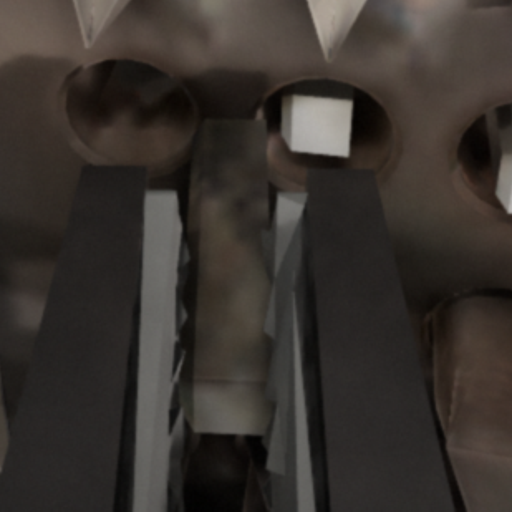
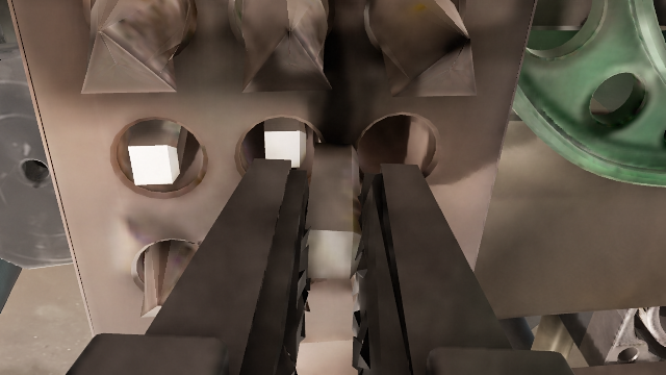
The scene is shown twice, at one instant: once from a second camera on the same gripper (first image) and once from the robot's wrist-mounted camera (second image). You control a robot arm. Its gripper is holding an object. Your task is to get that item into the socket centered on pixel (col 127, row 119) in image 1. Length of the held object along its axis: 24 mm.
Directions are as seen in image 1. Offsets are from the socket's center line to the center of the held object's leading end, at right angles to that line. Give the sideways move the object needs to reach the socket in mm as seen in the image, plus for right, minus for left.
-9.0 mm
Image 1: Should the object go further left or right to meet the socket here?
left
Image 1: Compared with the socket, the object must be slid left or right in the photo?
Left
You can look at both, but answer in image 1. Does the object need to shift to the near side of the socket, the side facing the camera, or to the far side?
far
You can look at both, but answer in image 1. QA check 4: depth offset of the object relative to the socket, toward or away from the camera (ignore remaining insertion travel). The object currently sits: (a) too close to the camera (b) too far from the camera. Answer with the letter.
a
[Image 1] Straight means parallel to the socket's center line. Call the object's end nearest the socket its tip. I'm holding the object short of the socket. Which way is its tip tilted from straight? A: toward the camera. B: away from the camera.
A
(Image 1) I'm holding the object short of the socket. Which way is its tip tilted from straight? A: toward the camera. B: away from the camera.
A
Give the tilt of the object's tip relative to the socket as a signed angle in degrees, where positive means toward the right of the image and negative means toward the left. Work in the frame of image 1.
-10°
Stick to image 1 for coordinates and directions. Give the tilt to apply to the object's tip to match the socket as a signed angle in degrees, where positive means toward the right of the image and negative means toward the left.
+10°
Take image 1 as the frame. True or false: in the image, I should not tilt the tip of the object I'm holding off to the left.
True
